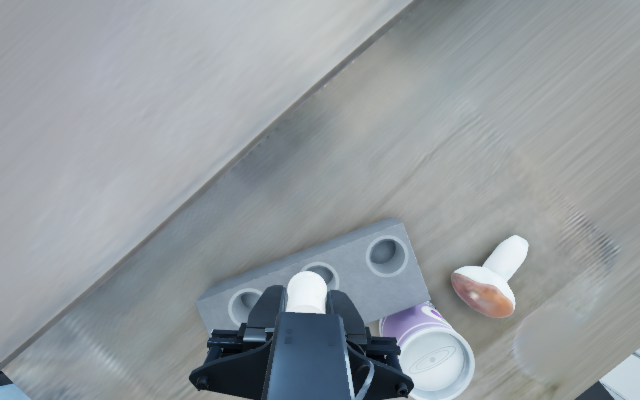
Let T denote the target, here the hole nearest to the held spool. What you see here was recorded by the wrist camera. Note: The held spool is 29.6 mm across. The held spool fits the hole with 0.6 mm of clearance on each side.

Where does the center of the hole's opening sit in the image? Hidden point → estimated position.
[318, 282]

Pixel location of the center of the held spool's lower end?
[307, 289]

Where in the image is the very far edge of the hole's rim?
[317, 300]

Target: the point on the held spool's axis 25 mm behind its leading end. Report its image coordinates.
[305, 307]

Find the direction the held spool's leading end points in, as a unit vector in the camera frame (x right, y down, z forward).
[-0.01, -0.15, 0.99]

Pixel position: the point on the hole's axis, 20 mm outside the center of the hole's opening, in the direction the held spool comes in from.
[318, 292]

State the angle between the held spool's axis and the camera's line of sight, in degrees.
26°

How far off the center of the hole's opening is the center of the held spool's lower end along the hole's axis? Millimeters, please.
30 mm

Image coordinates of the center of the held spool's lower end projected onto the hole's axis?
[318, 297]

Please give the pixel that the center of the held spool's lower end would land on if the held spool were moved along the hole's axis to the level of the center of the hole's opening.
[308, 276]

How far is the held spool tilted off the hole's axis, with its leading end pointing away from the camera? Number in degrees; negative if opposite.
-4

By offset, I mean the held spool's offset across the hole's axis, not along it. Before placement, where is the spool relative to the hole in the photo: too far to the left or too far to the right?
It's too far to the left.

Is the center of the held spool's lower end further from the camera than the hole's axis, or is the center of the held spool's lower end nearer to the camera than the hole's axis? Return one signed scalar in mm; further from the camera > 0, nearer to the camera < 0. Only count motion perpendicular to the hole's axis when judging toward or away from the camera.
-6

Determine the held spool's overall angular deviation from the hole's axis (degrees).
4°
